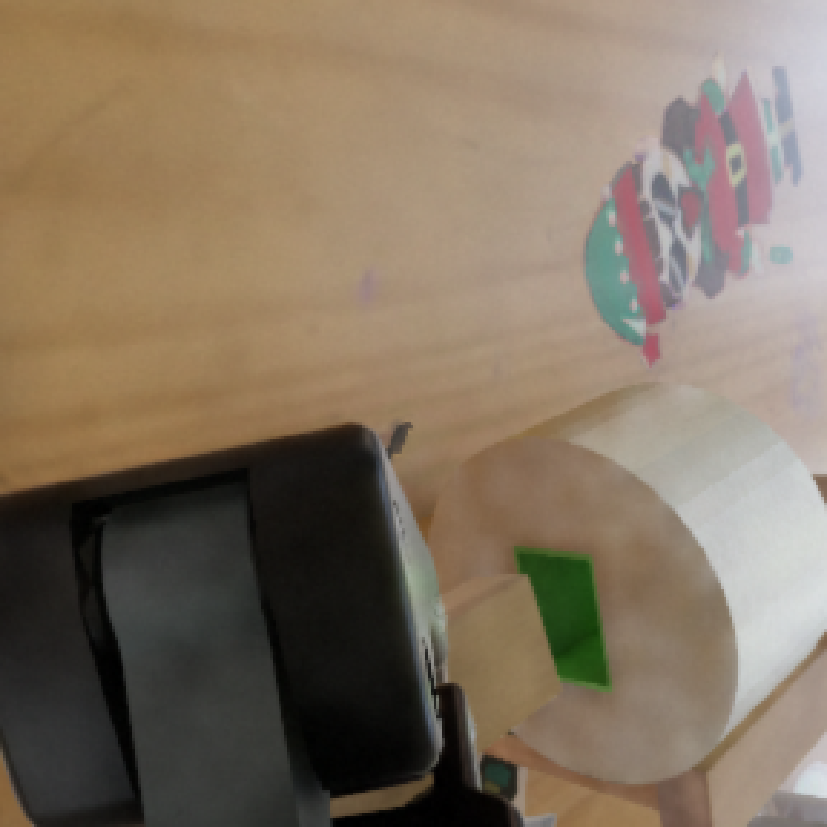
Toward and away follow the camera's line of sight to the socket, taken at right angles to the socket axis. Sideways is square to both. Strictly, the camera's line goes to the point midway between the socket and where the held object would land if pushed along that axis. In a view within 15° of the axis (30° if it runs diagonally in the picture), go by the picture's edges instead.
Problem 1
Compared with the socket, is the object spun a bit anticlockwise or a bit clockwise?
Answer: anticlockwise
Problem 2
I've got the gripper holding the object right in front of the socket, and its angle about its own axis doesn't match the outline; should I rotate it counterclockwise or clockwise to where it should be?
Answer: Rotate it 8° clockwise.
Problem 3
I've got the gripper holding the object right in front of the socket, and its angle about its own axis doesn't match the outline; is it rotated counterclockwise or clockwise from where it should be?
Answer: It's rotated 8° counterclockwise from where it should be.
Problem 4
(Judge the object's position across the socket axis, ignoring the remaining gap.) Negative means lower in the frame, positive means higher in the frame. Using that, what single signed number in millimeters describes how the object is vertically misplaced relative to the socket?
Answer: +3 mm
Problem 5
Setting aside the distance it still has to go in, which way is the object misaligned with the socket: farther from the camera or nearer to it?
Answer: Nearer
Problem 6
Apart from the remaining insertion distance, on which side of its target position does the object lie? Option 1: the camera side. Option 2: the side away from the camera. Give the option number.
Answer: 1
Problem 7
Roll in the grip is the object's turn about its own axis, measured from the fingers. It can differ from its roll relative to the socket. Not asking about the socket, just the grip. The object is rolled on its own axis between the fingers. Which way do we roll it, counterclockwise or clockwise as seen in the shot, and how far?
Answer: Clockwise, 8°
